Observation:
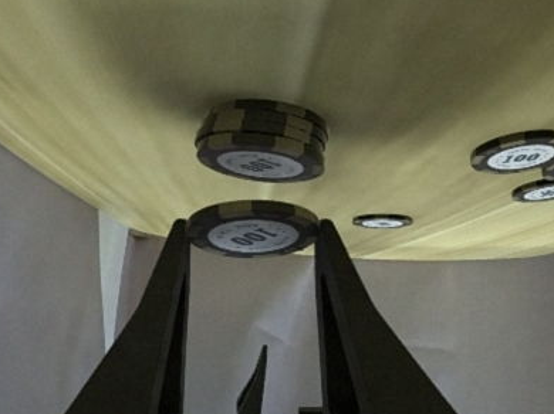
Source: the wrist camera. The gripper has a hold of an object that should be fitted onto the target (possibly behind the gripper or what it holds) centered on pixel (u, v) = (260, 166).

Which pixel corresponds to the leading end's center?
(253, 228)
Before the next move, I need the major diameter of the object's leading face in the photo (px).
134 px
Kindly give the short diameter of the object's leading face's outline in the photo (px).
50 px
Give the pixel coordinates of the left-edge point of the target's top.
(195, 157)
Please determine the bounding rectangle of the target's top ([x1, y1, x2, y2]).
[196, 143, 325, 183]
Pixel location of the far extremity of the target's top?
(258, 182)
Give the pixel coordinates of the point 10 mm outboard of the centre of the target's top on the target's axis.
(256, 197)
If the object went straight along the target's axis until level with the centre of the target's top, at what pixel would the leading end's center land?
(260, 167)
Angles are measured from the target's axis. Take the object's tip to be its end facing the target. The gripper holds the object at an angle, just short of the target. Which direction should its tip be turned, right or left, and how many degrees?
Right, 7 degrees
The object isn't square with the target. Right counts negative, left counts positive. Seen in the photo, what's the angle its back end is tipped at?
-7°
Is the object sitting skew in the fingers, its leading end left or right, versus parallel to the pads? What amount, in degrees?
Hard to tell from this view: probably between 25 degrees left and 6 degrees right. I'd look again from closer, or from another side.
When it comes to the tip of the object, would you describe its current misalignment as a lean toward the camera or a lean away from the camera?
Away
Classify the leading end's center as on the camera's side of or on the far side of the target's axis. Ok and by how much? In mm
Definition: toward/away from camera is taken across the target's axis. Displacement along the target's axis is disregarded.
far side, 2 mm
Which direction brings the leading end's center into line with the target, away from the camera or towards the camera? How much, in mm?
towards, 2 mm
